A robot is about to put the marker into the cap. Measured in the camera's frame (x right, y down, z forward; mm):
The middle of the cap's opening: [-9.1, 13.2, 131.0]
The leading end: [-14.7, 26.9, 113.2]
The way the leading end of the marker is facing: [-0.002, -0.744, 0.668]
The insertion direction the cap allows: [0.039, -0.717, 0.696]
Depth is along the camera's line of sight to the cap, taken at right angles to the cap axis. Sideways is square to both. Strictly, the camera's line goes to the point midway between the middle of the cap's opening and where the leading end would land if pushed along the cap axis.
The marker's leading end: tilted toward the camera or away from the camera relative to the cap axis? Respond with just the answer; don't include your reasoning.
toward
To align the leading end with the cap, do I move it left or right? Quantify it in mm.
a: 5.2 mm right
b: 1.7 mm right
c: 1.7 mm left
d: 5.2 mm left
a
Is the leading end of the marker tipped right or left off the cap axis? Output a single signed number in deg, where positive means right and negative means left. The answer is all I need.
-3
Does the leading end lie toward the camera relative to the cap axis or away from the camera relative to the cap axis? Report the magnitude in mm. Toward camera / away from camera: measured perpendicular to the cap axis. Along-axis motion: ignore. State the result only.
toward, 2.5 mm
